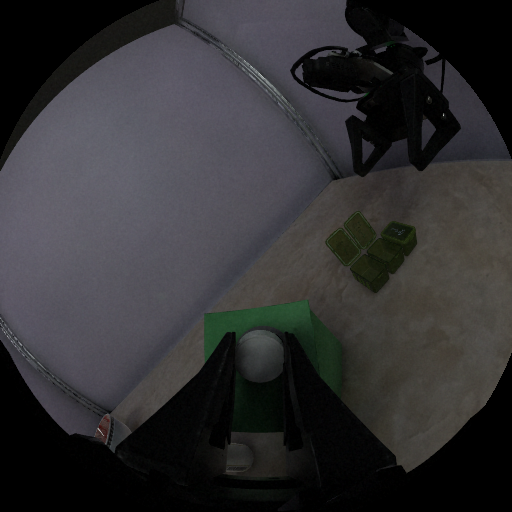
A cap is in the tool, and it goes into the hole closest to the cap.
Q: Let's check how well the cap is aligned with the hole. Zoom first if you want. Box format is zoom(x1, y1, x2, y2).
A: zoom(200, 320, 300, 420)
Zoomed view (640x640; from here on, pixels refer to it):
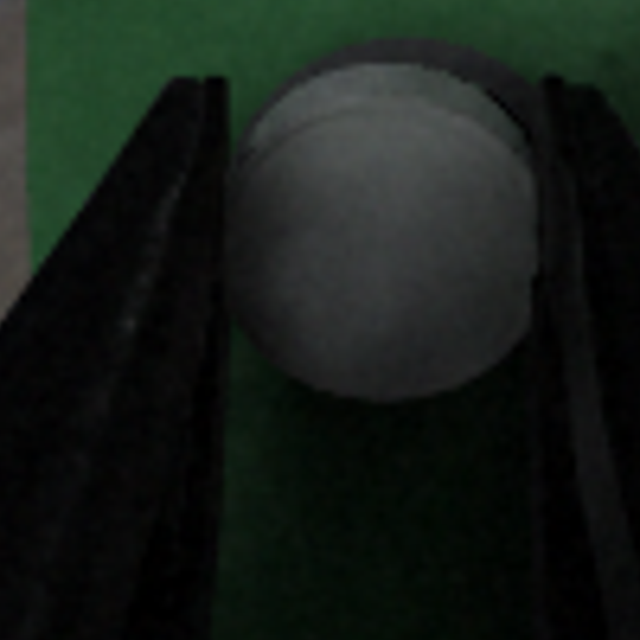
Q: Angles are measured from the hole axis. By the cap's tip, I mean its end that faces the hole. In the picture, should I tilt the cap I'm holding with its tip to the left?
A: No
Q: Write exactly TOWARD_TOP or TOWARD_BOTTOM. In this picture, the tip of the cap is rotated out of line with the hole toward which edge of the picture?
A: TOWARD_TOP
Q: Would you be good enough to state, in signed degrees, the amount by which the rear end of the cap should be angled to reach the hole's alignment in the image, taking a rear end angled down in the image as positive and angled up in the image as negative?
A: -20°
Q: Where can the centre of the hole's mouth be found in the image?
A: [399, 215]
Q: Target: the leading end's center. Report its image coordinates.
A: [386, 209]
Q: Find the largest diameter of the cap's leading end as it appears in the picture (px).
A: 312 px
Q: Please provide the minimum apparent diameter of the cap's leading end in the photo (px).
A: 282 px
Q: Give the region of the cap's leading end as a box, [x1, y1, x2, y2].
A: [231, 63, 541, 345]
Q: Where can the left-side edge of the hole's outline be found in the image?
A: [249, 214]
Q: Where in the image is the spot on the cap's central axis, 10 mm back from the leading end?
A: [384, 246]
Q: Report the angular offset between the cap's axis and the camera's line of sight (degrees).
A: 19°
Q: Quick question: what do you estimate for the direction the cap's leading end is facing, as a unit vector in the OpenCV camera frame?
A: [0.03, 0.19, 0.98]
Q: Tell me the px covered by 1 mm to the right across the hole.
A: 10.1
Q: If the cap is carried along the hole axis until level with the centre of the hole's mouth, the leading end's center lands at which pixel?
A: [401, 210]
